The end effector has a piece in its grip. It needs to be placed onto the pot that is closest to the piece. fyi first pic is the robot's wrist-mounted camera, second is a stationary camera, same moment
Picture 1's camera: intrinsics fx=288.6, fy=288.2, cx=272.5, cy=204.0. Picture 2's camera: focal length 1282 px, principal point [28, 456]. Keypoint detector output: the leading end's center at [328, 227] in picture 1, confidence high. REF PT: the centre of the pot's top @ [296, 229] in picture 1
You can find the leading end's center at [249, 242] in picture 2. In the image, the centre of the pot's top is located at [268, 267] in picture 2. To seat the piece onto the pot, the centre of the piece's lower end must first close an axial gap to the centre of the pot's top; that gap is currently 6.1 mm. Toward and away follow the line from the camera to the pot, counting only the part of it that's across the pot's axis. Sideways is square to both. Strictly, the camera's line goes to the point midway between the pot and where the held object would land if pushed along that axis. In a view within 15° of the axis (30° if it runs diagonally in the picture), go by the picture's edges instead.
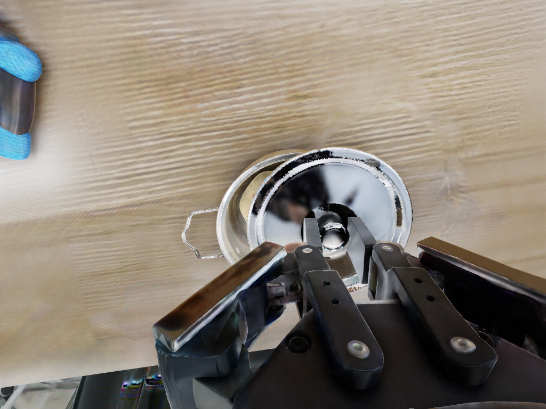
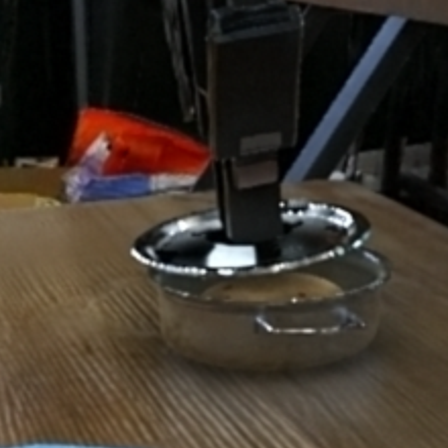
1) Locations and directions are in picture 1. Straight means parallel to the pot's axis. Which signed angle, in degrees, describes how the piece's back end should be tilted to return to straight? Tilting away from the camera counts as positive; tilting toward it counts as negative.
+4.9°

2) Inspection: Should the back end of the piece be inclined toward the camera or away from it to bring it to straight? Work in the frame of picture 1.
The back end should be inclined 4.9° away from the camera.

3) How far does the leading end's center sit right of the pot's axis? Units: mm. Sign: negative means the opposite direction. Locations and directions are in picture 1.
19.1
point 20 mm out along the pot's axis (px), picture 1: [301, 248]
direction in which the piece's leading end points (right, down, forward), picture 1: [-0.03, -0.37, 0.93]
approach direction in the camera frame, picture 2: [0.07, 0.92, 0.39]
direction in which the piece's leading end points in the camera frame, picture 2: [0.14, 0.90, 0.42]
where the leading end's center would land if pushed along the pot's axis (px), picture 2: [249, 256]
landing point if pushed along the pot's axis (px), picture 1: [326, 222]
